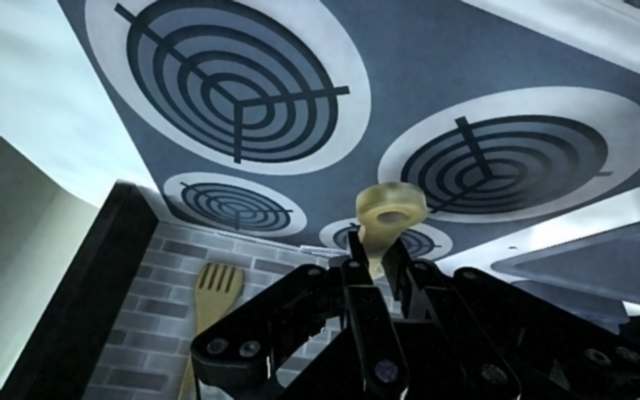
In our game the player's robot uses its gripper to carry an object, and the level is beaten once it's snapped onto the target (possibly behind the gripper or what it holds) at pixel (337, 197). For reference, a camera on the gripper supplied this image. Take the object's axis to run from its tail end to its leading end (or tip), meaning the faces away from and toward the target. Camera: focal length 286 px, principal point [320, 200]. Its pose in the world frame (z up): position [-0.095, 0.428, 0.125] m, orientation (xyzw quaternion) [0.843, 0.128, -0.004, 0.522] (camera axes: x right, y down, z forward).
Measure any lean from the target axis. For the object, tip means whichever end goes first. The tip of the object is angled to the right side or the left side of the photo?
It is angled to the left side.
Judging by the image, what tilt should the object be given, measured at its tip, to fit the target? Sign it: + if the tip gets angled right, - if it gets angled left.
7°
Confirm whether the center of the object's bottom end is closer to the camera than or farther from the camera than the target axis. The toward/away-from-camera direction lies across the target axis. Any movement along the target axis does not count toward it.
farther
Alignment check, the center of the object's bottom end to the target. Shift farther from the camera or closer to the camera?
closer
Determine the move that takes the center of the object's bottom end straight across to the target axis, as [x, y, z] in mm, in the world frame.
[-25.8, 0.6, 0.0]
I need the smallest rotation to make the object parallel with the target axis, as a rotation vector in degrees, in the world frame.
[2, -7, 0]
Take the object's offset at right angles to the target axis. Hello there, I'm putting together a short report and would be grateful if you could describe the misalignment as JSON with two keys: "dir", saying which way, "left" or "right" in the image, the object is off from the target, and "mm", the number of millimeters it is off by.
{"dir": "right", "mm": 24.6}
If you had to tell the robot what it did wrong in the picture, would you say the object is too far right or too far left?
I'd say it's too far right.
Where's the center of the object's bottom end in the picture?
[370, 246]
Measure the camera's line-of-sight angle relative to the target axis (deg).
62
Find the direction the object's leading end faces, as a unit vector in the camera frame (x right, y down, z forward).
[0.02, -0.88, 0.47]
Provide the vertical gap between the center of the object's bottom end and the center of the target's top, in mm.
29.9
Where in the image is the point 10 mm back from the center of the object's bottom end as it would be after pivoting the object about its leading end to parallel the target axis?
[369, 261]
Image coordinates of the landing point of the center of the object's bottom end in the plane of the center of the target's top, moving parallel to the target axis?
[372, 205]
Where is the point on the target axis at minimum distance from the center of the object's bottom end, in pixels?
[332, 238]
